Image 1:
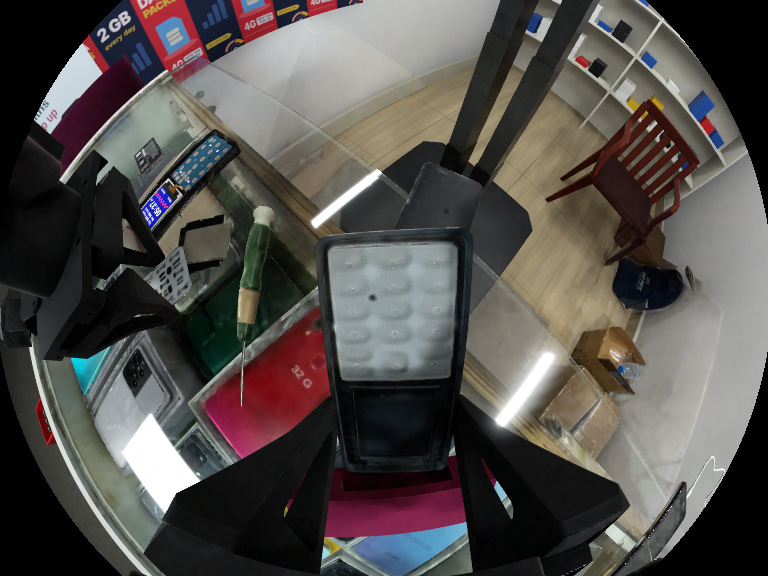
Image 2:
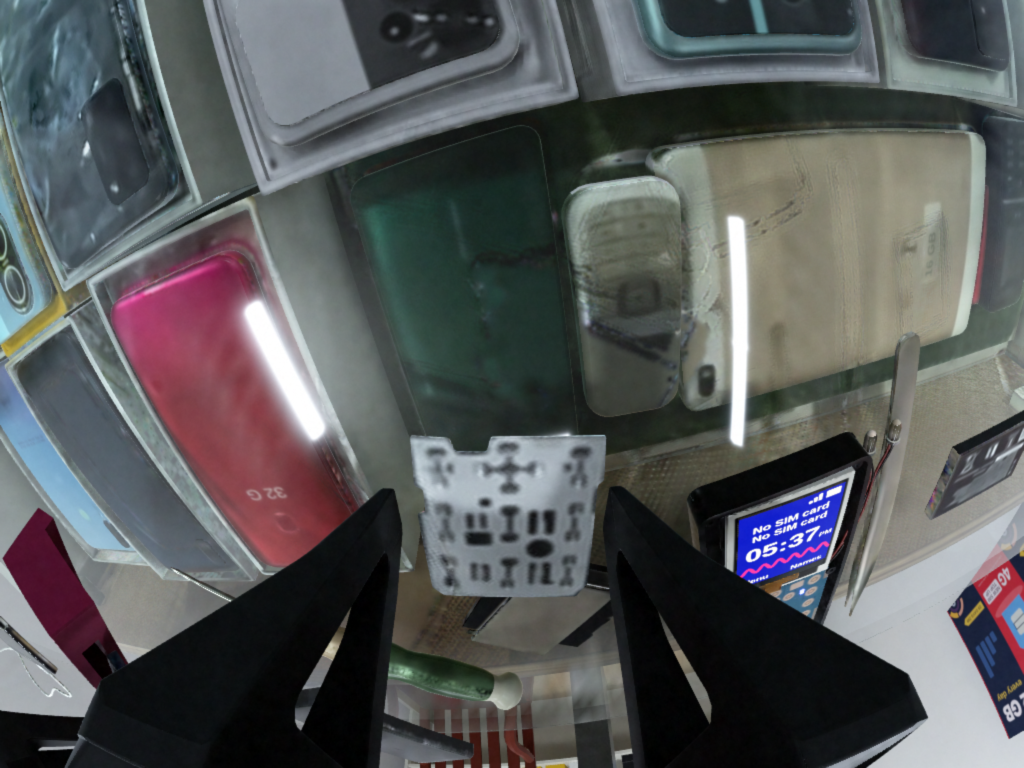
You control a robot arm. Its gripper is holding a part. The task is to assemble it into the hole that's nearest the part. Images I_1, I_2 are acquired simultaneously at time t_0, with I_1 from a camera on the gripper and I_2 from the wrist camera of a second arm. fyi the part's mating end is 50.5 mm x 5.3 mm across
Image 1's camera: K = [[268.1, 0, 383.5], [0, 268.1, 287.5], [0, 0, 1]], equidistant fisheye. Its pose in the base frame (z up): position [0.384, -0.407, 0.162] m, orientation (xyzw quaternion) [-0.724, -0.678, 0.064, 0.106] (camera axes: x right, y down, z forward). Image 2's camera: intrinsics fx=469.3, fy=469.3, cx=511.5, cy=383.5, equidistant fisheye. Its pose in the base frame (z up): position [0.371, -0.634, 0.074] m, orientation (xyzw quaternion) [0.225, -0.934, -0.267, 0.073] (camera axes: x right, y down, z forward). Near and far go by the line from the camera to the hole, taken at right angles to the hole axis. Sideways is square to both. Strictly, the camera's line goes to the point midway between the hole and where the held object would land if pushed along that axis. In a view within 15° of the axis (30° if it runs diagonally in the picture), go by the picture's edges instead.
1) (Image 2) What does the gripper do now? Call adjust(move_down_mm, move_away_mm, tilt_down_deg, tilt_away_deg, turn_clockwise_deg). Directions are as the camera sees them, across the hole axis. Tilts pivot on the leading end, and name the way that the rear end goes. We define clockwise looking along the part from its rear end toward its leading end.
adjust(3.7, 0.3, -7, 0, -6)
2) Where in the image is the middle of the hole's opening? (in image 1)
(396, 480)
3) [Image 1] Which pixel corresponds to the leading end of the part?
(394, 469)
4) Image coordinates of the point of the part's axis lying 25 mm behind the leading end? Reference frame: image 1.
(394, 438)
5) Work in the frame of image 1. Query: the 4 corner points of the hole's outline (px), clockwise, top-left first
(341, 476), (447, 465), (453, 479), (340, 491)
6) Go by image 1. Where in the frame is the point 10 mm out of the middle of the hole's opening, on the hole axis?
(396, 467)
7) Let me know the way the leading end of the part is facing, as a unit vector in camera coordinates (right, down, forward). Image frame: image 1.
[0.03, 0.96, 0.27]
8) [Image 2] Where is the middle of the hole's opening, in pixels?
(104, 666)
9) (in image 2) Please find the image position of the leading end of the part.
(116, 670)
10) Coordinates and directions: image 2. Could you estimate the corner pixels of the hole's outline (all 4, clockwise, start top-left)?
(81, 653), (98, 639), (123, 676), (110, 688)
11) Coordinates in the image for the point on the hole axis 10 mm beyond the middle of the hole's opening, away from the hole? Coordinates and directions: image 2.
(118, 682)
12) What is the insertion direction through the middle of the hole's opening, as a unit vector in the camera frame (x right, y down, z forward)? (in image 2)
[-0.82, -0.56, 0.09]
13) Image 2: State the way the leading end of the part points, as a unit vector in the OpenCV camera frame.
[-0.78, -0.60, 0.19]
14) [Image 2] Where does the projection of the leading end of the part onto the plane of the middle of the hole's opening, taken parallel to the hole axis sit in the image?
(109, 661)
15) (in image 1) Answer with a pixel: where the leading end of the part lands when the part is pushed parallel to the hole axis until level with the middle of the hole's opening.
(395, 475)
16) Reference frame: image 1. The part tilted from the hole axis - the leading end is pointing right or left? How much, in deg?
1° left
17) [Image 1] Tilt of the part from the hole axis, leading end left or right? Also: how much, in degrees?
1° left
